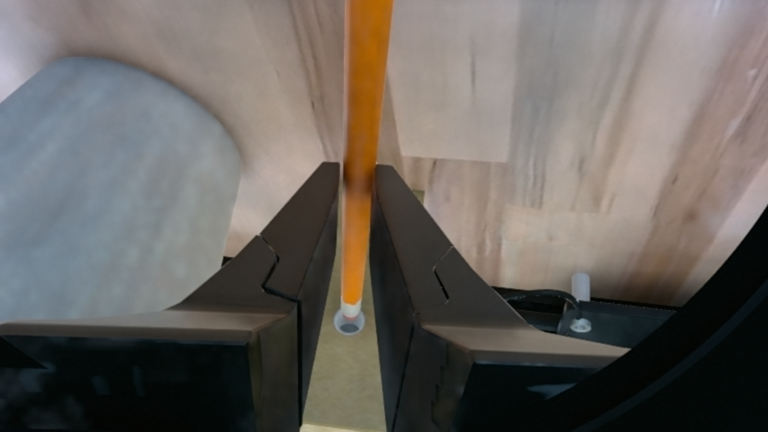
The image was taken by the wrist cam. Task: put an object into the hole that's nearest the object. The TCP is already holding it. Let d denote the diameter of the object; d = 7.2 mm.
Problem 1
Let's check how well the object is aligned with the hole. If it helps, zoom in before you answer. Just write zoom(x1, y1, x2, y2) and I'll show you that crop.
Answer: zoom(310, 250, 410, 350)
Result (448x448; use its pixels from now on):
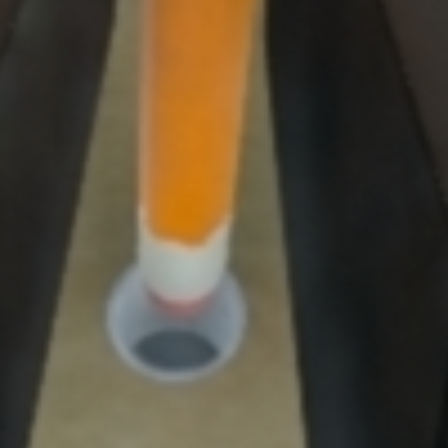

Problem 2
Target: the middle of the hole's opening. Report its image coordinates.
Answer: [176, 314]

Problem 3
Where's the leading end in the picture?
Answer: [180, 282]

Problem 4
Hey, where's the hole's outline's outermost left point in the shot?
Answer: [114, 312]

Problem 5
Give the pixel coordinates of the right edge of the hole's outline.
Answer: [238, 316]

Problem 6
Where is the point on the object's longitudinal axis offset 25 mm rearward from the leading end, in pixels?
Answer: [187, 178]

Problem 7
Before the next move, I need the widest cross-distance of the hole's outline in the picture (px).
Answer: 124

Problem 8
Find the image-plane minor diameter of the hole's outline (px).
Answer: 116

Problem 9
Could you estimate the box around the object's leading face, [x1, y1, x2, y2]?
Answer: [144, 247, 217, 318]

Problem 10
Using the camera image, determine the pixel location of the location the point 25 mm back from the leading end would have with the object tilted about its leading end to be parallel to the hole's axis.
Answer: [186, 154]

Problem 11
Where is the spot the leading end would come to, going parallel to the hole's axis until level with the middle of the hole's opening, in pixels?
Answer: [180, 295]

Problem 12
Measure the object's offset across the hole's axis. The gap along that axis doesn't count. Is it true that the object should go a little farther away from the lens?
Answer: No

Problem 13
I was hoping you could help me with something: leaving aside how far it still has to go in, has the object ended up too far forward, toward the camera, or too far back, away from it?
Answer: back

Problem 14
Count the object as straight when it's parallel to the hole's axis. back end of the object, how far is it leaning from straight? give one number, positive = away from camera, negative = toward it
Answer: -4°

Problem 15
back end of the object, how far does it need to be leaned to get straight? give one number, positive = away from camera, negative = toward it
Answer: +4°
